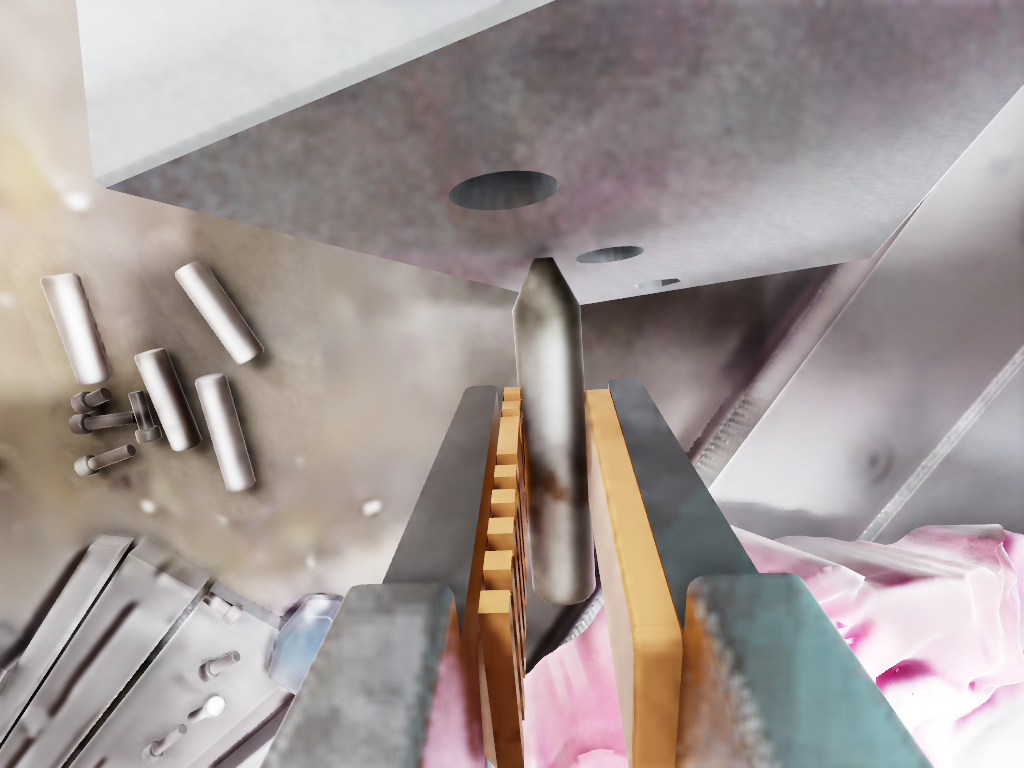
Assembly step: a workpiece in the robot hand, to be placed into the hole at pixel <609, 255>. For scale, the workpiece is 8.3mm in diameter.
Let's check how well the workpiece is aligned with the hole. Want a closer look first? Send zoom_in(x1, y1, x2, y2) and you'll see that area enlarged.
zoom_in(380, 80, 800, 500)
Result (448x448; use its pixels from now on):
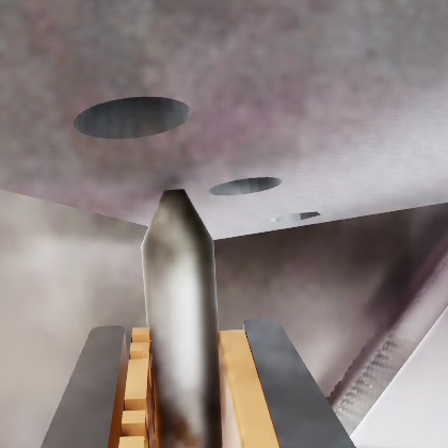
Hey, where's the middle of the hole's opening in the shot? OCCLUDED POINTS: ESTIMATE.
[244, 186]
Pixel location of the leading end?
[173, 190]
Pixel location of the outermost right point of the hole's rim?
[282, 182]
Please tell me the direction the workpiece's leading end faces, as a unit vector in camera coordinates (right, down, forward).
[-0.07, -0.98, -0.16]
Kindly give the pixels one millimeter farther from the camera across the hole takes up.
1.7
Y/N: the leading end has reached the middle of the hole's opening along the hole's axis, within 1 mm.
yes
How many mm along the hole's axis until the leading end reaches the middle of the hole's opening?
0.9 mm
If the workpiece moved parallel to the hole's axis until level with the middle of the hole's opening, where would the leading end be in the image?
[172, 182]
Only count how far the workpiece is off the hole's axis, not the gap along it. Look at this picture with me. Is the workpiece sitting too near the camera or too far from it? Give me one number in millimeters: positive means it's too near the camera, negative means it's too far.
+7.7 mm
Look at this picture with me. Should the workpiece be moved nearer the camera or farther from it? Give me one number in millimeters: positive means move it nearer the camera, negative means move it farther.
-7.7 mm
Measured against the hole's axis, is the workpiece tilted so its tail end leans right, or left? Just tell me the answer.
left
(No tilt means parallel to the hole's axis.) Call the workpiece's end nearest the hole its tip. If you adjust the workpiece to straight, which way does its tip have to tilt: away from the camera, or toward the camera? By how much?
Away from the camera, 9 degrees
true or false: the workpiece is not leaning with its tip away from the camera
true
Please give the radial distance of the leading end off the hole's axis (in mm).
11.4 mm
